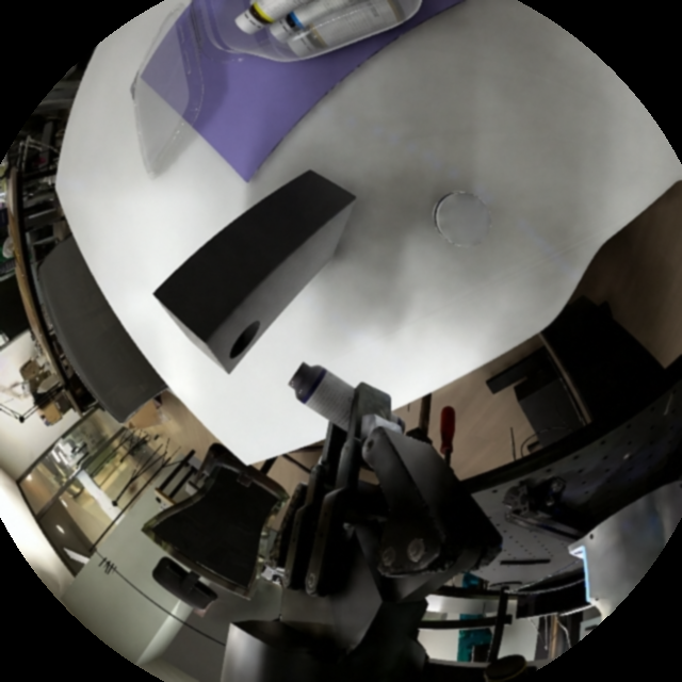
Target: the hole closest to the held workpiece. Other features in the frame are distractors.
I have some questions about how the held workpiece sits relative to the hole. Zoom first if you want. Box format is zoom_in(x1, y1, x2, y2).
zoom_in(210, 260, 420, 470)
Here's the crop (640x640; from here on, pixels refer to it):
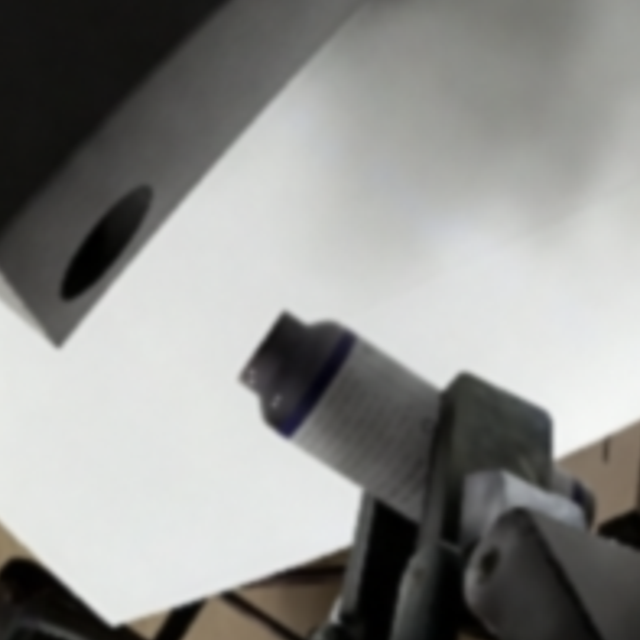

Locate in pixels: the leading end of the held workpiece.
[260, 344]

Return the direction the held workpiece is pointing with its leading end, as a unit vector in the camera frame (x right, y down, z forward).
[-0.82, -0.57, -0.06]

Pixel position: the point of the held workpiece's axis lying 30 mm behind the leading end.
[394, 434]

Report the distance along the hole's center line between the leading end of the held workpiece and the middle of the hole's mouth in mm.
30.8 mm

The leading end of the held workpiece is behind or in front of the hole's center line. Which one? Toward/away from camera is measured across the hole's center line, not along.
Behind

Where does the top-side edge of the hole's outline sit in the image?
[151, 187]

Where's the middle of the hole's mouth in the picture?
[107, 243]

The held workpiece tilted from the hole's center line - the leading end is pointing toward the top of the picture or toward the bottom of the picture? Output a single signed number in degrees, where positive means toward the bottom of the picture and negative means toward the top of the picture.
3

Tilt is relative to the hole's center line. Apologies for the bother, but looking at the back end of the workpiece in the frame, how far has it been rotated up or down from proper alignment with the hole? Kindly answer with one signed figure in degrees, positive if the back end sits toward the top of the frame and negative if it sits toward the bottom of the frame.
+3°

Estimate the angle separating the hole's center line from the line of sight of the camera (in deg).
75 deg

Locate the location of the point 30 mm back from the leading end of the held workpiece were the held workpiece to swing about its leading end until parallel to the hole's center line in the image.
[391, 440]

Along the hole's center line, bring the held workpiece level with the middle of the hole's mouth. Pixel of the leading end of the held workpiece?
[130, 244]
